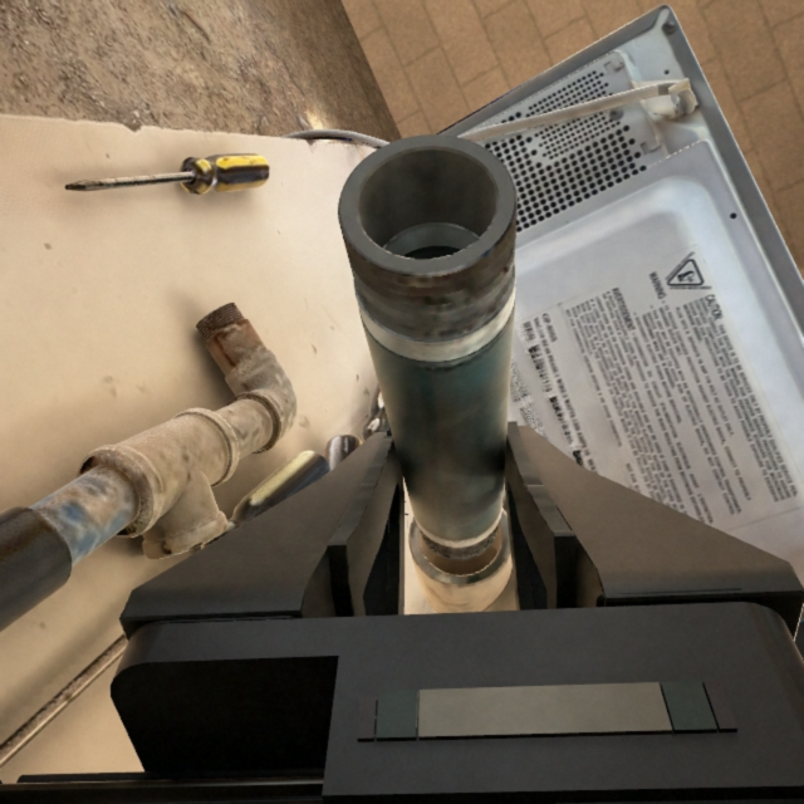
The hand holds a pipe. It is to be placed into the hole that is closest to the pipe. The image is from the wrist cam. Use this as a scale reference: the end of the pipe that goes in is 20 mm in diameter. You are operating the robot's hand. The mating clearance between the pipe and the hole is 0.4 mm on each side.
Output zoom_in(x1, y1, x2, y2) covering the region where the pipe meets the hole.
zoom_in(290, 320, 560, 590)
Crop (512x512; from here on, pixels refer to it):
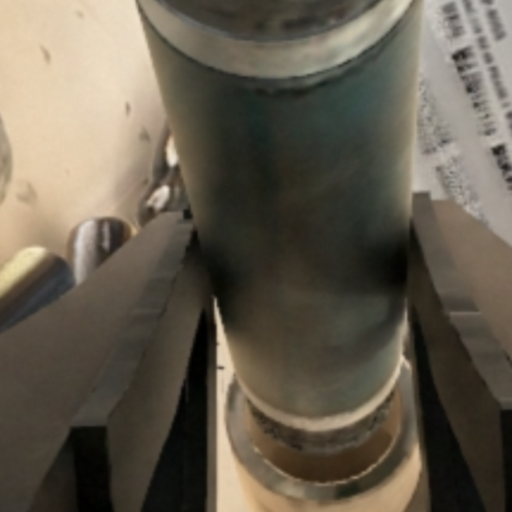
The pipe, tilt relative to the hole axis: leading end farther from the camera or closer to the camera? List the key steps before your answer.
Leading end at (320, 382)
50 mm back along its center line: (305, 236)
If it were straight, that would be at (297, 195)
The difference has a component of 40.5 px closer to the camera
At about 8.45 px/mm, that's 40.5 / 8.45 = 4.8 mm
Its tail end leans asin(4.8 / 50) = 6° that way, so its leading end points farther from the camera
Answer: farther
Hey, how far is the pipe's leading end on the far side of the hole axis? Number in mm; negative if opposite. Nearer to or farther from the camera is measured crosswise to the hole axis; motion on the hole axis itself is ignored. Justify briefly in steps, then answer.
Leading end at (320, 382), hole at (322, 407)
Gap along the axis ≈ 8.7 mm
Pushed straight in, it lands at (322, 407)
Its miss has a component of 0.4 px farther from the camera
Scale that way ≈ 6.84 px/mm
Offset = 0.4 / 6.84 = 0.1 mm
Answer: 0.1
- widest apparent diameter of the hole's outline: 153 px
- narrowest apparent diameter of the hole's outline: 144 px
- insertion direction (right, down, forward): [0.11, 0.52, 0.85]
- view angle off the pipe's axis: 17°
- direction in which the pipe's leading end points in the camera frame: [0.10, 0.44, 0.89]
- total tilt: 6°
